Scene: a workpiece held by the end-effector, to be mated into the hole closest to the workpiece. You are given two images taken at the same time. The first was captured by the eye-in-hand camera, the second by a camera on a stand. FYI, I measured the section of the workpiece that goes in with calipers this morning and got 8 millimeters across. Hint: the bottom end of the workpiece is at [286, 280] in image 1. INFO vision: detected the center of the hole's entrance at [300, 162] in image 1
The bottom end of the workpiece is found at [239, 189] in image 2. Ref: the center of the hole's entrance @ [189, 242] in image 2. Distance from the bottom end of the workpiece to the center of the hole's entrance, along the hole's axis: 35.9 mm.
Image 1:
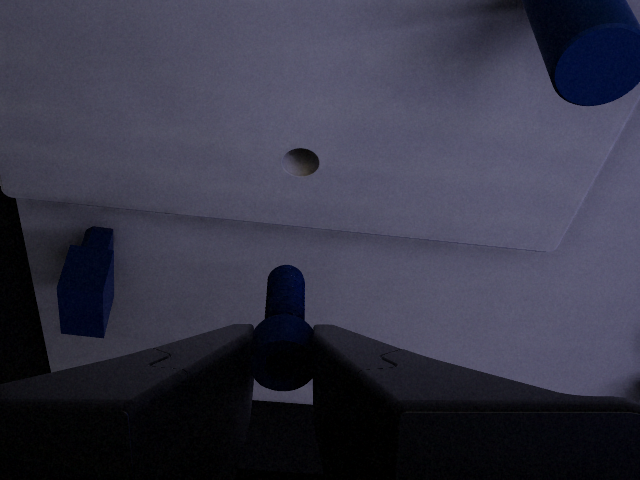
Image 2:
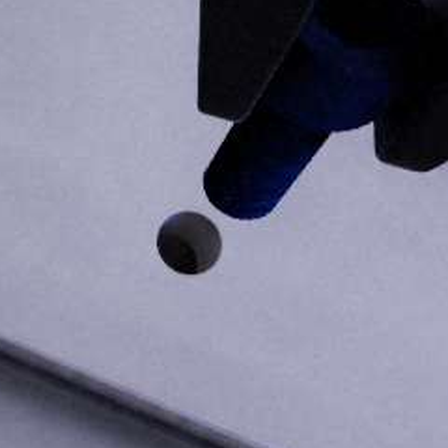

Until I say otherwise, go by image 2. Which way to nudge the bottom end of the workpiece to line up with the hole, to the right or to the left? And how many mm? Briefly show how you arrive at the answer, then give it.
Leading end at [239, 189], hole at [189, 242]
Gap along the axis ≈ 35.9 mm
Pushed straight in, it lands at [167, 256]
Its miss has a component of 22.0 px to the left
Scale that way ≈ 7.07 px/mm
Offset = 22.0 / 7.07 = 3.1 mm
Final answer: right, 3.1 mm
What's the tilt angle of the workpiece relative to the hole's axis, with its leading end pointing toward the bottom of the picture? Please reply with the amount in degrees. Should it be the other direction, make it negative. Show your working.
Leading end at [239, 189]
20 mm back along its center line: [315, 76]
If it were straight, that would be at [304, 128]
The difference has a component of 55.3 px toward the top of the picture
At about 10.92 px/mm, that's 55.3 / 10.92 = 5.1 mm
Its tail end leans asin(5.1 / 20) = 15° that way, so its leading end points toward the bottom of the picture
Final answer: 15
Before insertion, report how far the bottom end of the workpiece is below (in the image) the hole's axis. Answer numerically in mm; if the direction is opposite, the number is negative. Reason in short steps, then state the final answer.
Leading end at [239, 189], hole at [189, 242]
Gap along the axis ≈ 35.9 mm
Pushed straight in, it lands at [167, 256]
Its miss has a component of 13.3 px toward the bottom of the picture
Scale that way ≈ 6.96 px/mm
Offset = 13.3 / 6.96 = 1.9 mm
Final answer: 1.9
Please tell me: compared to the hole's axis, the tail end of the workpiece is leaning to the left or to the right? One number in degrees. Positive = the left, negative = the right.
-5
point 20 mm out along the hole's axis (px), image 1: [299, 220]
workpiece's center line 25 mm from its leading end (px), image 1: [283, 354]
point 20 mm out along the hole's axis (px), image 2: [227, 208]
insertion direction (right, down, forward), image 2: [-0.02, 0.22, 0.98]
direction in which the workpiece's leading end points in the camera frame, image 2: [-0.10, 0.46, 0.88]
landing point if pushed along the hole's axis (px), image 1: [290, 171]
